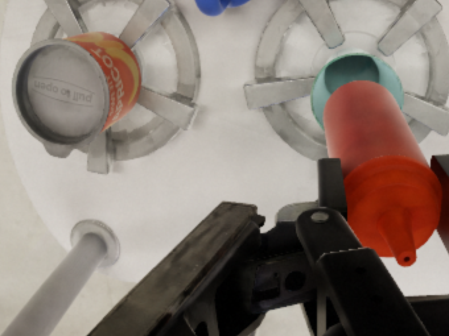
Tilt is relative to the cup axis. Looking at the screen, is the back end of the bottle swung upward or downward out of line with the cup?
downward

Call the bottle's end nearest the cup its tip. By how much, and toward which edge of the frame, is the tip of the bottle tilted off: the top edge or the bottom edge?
5.7° toward the top edge

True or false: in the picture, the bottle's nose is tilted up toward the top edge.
True

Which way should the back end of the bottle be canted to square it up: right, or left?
It should be canted left.
